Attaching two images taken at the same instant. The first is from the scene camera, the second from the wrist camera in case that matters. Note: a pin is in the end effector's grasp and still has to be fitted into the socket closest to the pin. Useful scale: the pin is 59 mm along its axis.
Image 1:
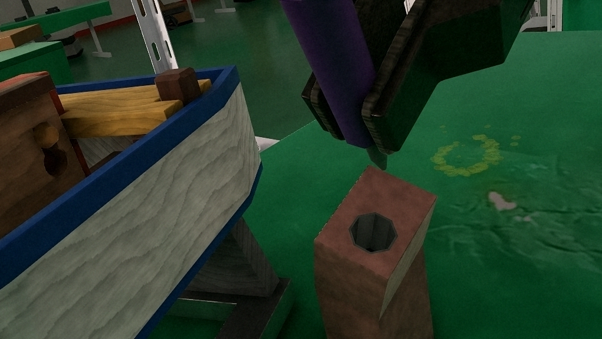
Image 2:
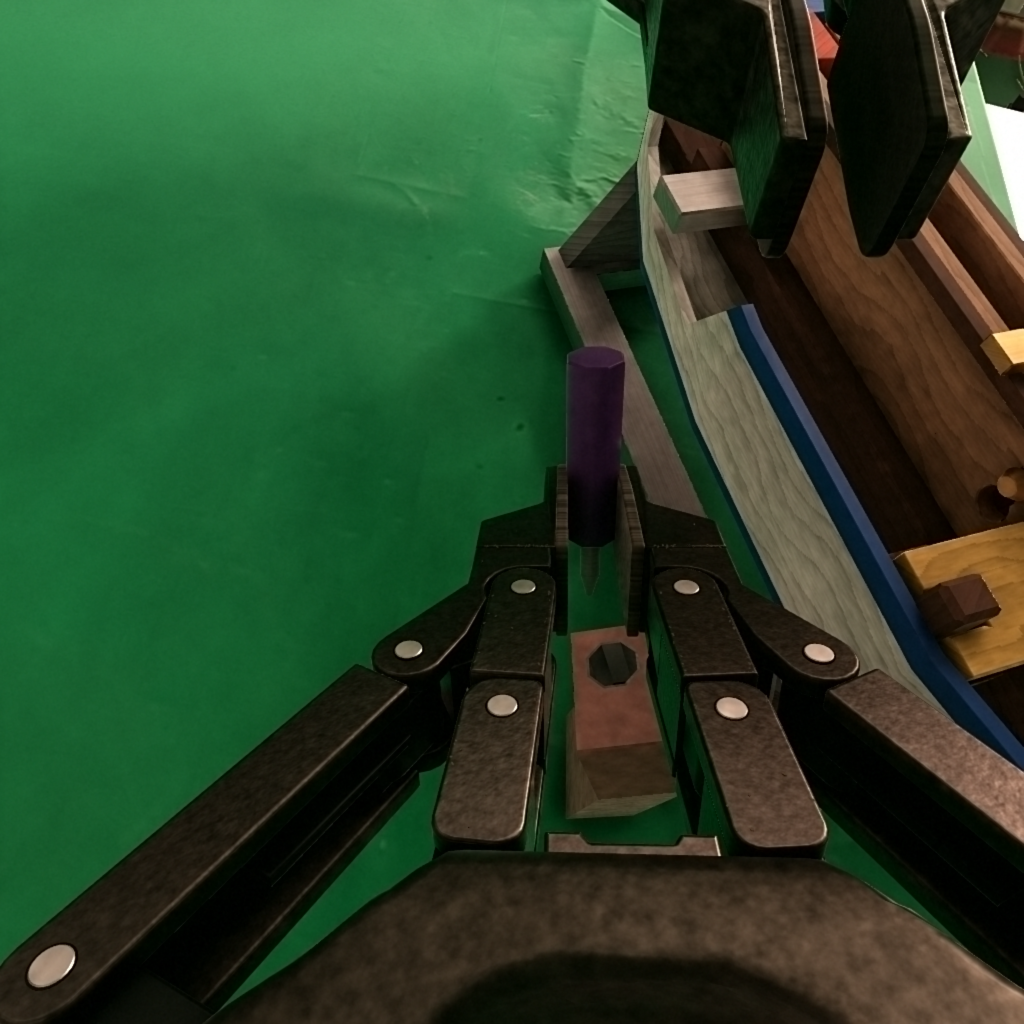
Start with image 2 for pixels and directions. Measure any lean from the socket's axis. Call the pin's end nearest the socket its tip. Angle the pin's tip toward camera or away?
away
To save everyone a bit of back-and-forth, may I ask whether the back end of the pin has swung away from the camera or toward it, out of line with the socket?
Away
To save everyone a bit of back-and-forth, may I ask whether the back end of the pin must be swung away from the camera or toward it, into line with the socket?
Toward
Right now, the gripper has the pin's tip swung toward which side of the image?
Left
